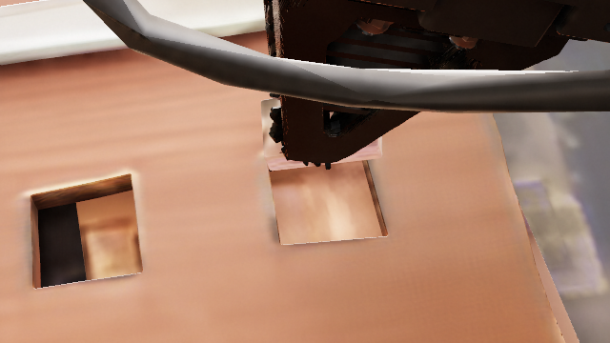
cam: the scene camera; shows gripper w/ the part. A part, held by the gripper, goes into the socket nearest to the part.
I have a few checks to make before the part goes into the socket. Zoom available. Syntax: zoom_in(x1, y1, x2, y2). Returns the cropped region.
zoom_in(230, 30, 480, 280)
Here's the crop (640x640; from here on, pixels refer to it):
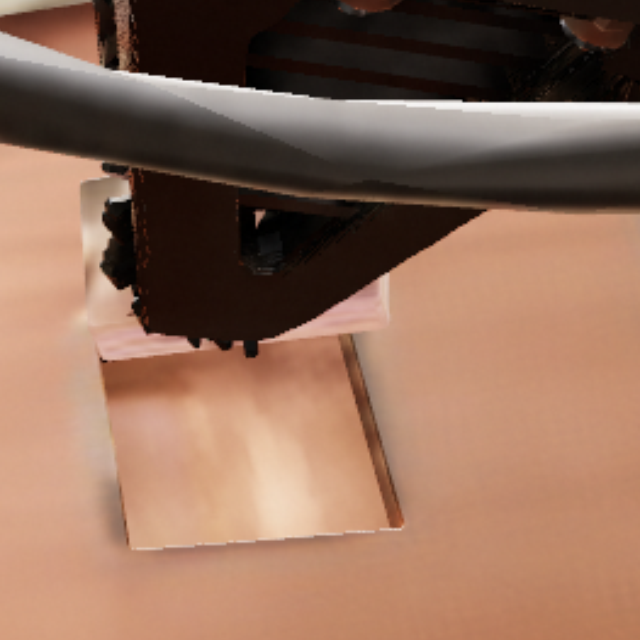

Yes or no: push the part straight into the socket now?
No. Tilt the part's tail end 12° right, pivoting on its lower end. Then guide it straight in.

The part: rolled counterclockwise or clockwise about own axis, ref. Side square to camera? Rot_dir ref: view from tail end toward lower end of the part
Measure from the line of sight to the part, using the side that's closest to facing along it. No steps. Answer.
Clockwise

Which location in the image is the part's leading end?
x=239, y=270

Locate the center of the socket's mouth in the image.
x=237, y=416

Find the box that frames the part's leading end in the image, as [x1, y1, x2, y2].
[89, 167, 396, 375]

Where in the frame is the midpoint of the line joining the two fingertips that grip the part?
x=185, y=250

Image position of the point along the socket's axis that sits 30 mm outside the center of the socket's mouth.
x=232, y=261

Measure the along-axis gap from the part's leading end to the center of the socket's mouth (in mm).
28.5 mm

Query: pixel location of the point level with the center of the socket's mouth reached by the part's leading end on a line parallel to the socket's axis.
x=244, y=416

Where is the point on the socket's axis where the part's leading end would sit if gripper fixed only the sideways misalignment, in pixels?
x=233, y=269
